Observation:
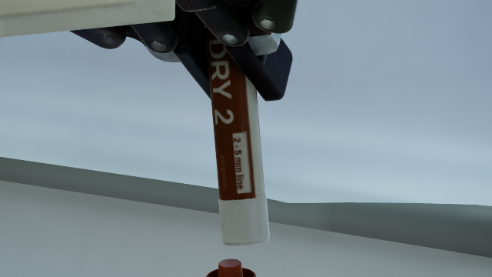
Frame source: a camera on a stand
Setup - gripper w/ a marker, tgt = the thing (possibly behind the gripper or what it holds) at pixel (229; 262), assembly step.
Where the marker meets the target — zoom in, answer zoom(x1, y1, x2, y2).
zoom(190, 137, 330, 277)
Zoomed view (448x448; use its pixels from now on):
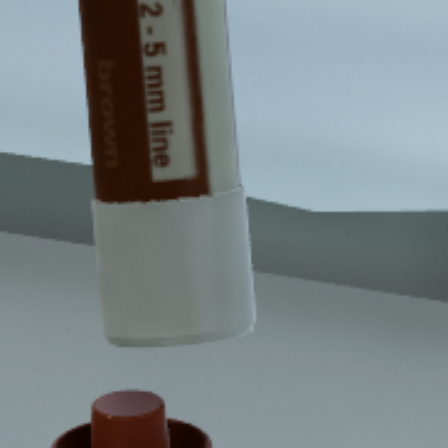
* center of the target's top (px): (127, 403)
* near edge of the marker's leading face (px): (180, 346)
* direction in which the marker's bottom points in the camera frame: [0.09, 0.99, 0.07]
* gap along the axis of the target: 5 mm
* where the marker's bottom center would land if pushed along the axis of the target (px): (182, 374)
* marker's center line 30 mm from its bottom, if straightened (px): (167, 91)
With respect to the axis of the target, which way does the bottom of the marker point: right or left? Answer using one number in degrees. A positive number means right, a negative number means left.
2
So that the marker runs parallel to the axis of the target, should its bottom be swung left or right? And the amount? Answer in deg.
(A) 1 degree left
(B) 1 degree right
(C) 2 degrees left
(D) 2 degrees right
C
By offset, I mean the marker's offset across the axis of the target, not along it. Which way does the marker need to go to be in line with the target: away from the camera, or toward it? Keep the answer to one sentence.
It needs to go toward the camera.
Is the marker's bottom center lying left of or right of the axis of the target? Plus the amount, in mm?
right, 6 mm
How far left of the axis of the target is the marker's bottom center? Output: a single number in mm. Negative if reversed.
-6
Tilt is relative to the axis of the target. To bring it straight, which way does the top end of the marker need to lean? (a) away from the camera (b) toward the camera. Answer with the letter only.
b
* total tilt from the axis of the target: 15 degrees
